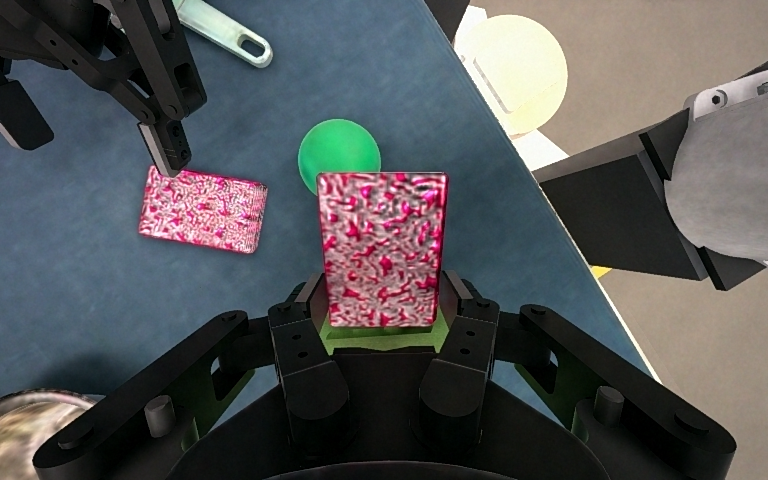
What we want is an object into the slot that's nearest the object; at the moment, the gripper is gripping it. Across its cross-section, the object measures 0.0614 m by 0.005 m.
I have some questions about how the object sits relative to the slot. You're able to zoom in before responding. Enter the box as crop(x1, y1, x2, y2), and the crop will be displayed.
crop(240, 120, 510, 390)
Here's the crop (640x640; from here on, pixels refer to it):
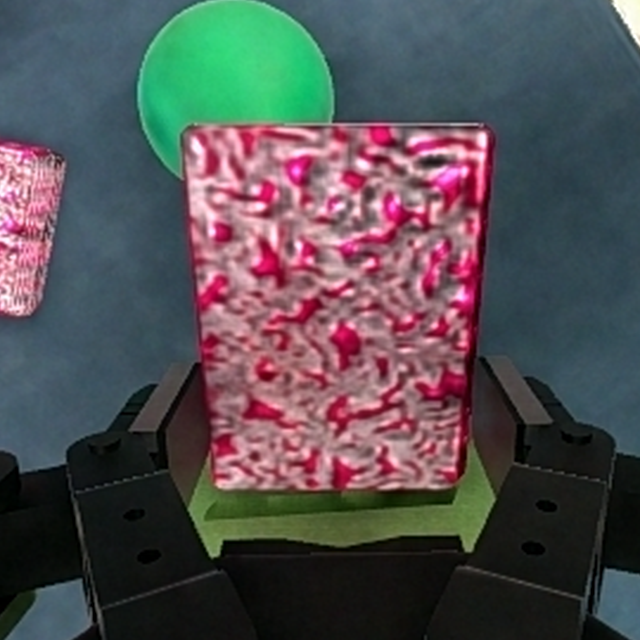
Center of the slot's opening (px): (334, 502)
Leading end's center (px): (341, 487)
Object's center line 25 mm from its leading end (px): (341, 402)
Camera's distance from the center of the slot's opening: 17.4 cm
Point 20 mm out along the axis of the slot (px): (331, 439)
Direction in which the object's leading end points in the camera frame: [0.00, 0.91, 0.42]
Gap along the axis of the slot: 2.5 mm
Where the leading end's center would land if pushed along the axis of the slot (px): (341, 494)
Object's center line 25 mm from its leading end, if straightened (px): (339, 407)

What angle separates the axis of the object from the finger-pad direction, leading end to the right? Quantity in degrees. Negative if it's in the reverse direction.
-1

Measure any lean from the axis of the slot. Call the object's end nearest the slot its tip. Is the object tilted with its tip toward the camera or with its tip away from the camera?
It's tilted 4° with its tip toward the camera.

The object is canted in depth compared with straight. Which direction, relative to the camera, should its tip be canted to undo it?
Away from the camera

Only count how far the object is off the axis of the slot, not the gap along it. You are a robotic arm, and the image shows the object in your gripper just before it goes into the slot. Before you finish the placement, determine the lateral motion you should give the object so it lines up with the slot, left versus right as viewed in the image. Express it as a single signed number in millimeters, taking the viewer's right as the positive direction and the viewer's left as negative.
-1.9 mm

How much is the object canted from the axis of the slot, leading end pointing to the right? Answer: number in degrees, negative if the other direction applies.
-1

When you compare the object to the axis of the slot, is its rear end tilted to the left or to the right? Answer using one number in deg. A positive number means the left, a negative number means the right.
-1

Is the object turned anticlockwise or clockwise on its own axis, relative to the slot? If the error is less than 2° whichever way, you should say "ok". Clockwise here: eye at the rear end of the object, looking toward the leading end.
Clockwise
